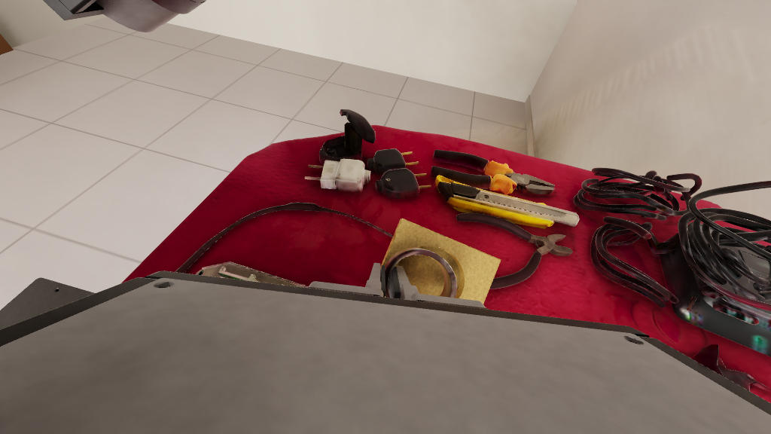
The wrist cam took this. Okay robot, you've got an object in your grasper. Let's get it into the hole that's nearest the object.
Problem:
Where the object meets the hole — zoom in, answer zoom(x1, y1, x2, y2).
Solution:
zoom(330, 190, 500, 360)
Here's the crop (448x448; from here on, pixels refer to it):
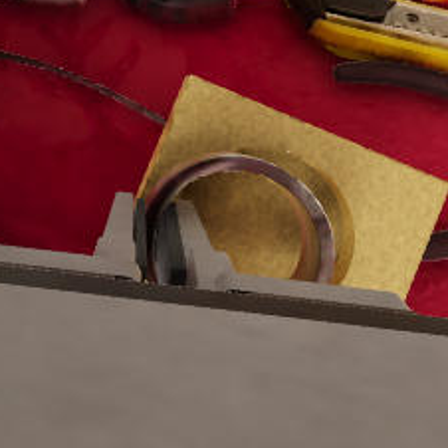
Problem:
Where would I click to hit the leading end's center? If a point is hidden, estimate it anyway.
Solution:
(227,236)
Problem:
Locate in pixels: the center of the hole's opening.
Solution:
(264,233)
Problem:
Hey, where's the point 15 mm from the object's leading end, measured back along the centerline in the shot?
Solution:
(236,248)
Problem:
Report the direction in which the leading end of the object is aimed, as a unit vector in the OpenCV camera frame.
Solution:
[-0.03, 0.03, 1.00]
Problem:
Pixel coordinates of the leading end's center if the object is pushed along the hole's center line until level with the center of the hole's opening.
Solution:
(226,234)
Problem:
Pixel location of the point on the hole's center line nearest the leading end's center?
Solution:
(267,235)
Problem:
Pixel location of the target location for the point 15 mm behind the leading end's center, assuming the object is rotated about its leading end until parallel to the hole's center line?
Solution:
(236,248)
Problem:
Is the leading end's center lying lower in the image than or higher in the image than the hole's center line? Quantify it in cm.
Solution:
lower, 0.02 cm
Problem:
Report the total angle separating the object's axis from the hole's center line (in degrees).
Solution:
0°
